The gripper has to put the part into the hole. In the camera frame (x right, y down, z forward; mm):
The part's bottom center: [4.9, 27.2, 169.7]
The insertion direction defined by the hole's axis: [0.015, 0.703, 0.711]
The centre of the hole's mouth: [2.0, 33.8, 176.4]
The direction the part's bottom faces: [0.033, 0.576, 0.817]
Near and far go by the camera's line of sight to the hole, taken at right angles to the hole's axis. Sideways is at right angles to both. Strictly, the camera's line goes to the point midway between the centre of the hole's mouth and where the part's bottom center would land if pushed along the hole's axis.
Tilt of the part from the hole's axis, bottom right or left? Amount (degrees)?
0.9° right
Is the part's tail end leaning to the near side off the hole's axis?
Yes
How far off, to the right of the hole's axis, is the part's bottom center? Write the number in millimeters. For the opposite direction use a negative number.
3.0
